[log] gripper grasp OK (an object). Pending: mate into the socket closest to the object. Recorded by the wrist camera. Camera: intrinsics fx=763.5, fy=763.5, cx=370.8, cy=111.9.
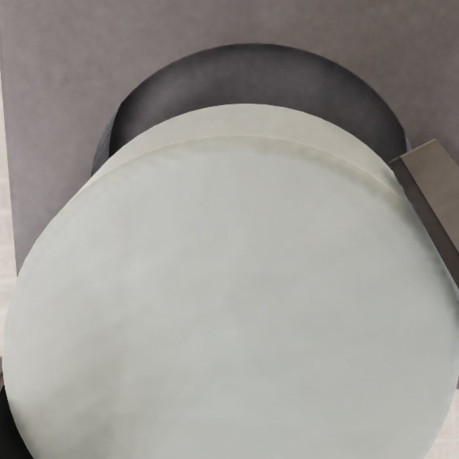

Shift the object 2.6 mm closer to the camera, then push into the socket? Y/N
No. Swing the object's rear end 9.9° farther from the camera, pivoting on its leading end. Then make that move, and slide it straight in.
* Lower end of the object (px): [248, 283]
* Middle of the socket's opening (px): [257, 199]
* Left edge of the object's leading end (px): [57, 271]
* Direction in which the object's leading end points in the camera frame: [-0.11, -0.18, 0.98]
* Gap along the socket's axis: 20.9 mm
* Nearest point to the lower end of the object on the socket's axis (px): [251, 267]
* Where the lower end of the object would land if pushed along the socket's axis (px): [255, 213]
